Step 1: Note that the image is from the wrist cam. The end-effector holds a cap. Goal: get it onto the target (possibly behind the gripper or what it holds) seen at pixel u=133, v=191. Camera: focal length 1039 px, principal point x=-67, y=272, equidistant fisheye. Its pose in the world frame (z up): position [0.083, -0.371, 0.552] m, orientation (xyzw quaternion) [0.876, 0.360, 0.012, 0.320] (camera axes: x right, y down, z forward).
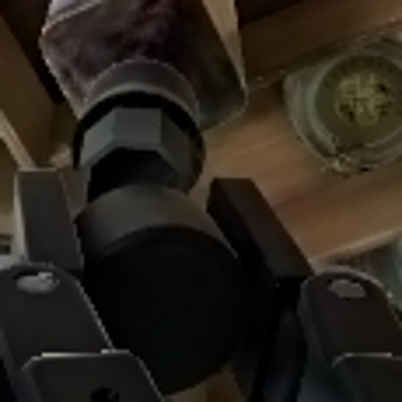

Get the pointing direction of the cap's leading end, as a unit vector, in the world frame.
[-0.03, -0.27, -0.96]
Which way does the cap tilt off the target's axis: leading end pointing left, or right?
left
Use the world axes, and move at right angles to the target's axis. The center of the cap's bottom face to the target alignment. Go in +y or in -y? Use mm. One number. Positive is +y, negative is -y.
-5.6
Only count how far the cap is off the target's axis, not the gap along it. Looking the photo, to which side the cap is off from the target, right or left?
Right
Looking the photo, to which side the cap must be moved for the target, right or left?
Left
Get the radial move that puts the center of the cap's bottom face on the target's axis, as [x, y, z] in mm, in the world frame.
[2.1, -5.6, 0.0]
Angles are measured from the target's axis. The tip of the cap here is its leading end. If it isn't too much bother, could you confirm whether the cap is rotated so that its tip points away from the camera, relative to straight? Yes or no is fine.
Yes
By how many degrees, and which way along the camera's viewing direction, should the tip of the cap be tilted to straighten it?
11° toward the camera
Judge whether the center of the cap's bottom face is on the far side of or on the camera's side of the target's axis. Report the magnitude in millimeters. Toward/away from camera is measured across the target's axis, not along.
camera's side, 5.5 mm
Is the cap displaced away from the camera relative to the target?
No
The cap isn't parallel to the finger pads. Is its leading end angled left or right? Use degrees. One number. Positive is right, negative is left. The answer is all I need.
0
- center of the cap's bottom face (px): x=140, y=264
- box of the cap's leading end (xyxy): [56, 184, 222, 339]
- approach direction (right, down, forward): [0.21, -0.57, 0.79]
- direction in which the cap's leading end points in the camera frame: [0.00, -0.42, 0.91]
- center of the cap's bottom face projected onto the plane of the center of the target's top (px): x=147, y=166
